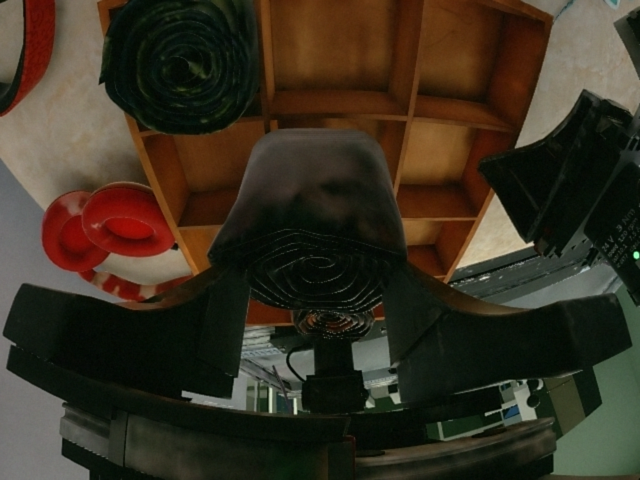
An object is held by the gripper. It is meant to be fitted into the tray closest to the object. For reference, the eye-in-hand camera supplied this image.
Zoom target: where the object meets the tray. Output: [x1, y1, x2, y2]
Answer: [150, 50, 440, 340]
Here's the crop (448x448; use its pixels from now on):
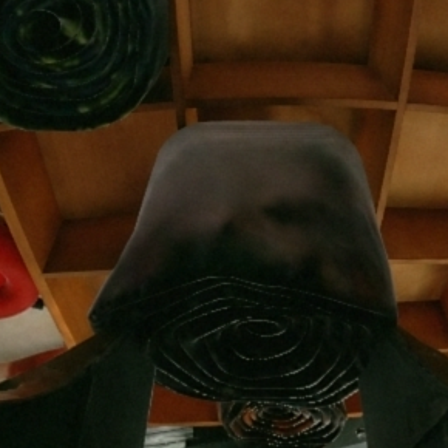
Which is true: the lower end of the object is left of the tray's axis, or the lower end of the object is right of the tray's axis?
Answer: Left
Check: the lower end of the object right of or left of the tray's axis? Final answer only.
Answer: Left
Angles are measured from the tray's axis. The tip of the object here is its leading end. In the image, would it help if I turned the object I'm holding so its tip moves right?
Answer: No
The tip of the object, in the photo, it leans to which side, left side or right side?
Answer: right
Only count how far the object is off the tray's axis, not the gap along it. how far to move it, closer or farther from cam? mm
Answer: farther, 3.0 mm
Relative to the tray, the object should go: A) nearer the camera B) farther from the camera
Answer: B
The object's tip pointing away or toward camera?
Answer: toward
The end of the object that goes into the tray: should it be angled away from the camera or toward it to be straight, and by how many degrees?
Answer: Away from the camera, 5°
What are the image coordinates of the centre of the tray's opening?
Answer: (289,193)
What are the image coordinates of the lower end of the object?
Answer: (257,206)
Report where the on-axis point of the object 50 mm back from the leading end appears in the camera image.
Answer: (255,308)
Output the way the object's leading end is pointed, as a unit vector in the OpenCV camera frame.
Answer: [0.01, -0.80, 0.59]
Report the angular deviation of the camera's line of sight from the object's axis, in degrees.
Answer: 42°
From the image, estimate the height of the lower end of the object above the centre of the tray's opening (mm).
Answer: 9.9 mm
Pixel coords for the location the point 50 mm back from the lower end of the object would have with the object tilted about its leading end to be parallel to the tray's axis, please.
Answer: (265,298)
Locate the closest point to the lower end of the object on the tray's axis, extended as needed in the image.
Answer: (292,207)
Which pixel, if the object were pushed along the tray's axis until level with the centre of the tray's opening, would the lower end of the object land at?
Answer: (256,192)
